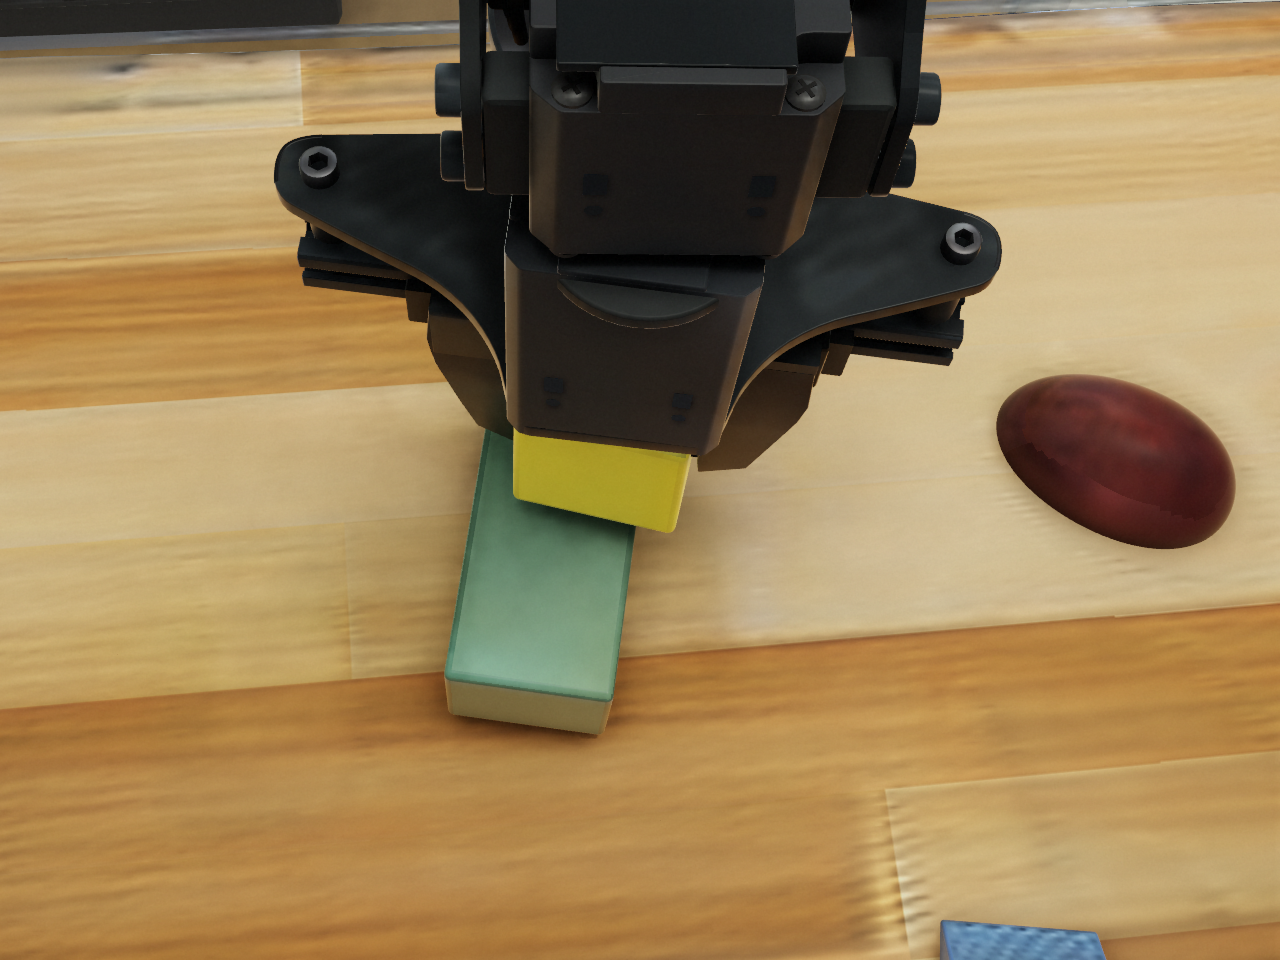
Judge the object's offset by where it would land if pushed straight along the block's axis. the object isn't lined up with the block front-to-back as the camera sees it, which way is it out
back, away from the camera
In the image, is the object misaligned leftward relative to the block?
No
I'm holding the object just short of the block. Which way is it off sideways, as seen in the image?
Right.
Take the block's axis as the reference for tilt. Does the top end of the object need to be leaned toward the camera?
Yes
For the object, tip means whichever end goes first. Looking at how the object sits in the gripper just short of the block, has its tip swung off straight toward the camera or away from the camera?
Its tip has swung 8° toward the camera.
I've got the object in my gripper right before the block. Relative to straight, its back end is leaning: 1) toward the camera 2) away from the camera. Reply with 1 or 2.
2
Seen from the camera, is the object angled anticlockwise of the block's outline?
No
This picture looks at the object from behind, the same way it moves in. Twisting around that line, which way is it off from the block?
Clockwise.
